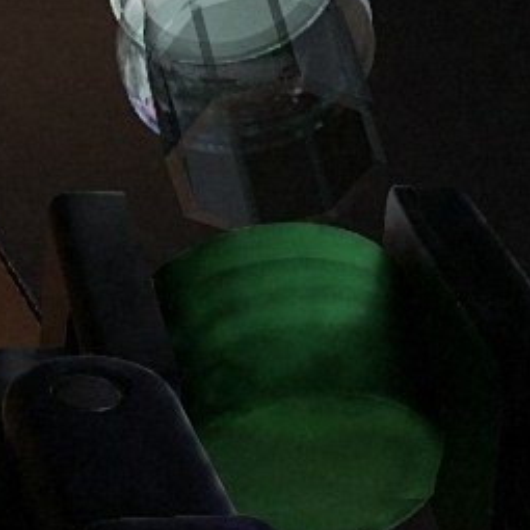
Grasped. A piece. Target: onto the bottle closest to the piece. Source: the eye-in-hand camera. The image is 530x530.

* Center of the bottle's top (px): (277, 160)
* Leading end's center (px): (267, 310)
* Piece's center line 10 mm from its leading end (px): (285, 405)
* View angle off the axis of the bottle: 46 degrees
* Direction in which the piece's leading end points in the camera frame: [-0.04, -0.69, 0.72]
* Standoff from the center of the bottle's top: 15 mm
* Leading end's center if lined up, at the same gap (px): (310, 280)
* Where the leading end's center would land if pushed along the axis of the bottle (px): (237, 189)
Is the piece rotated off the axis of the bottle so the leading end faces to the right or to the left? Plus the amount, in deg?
3 degrees right
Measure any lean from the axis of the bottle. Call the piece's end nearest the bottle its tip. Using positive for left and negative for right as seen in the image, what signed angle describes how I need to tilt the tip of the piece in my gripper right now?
3°
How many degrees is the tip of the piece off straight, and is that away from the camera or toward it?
3°, toward the camera
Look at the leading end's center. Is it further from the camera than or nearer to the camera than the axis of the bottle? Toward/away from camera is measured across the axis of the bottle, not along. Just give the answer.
Further
